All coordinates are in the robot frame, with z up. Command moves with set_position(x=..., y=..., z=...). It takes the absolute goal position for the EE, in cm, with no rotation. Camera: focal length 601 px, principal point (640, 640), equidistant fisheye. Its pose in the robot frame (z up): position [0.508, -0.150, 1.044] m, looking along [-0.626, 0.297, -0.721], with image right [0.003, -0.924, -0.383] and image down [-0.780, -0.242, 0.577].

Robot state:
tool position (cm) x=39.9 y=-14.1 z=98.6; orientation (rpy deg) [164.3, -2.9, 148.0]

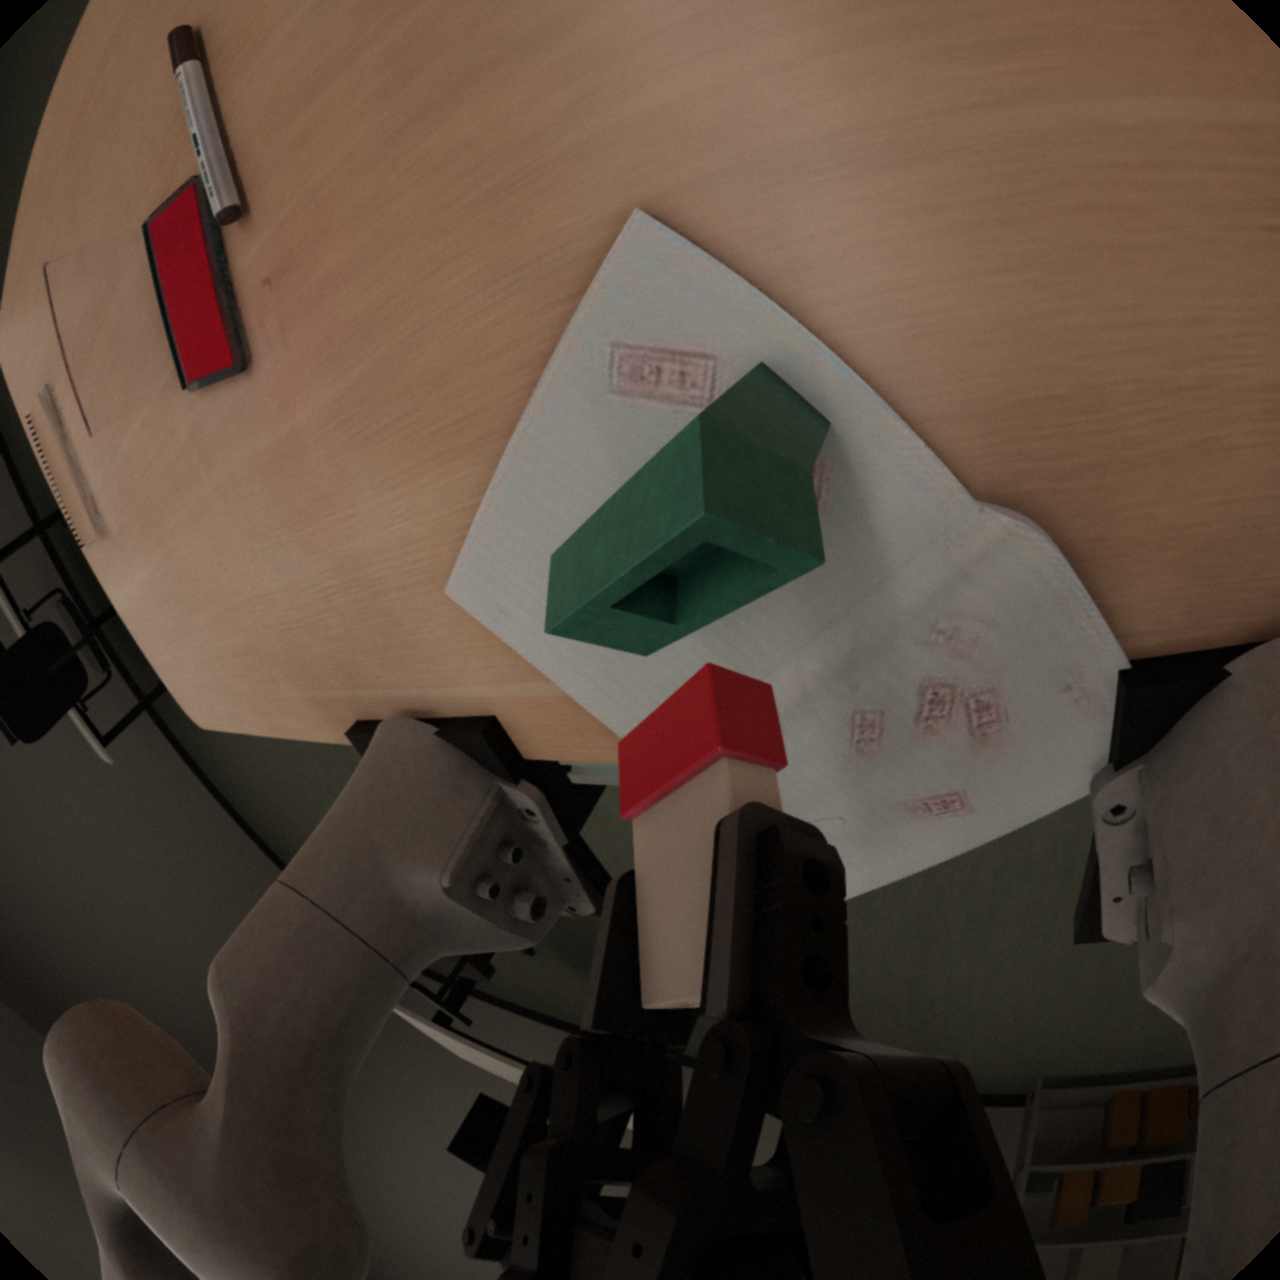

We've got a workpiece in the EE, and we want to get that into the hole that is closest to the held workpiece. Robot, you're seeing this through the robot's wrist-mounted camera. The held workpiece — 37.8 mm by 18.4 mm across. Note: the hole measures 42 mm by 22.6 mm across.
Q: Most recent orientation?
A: [164.3, -2.9, 148.0]
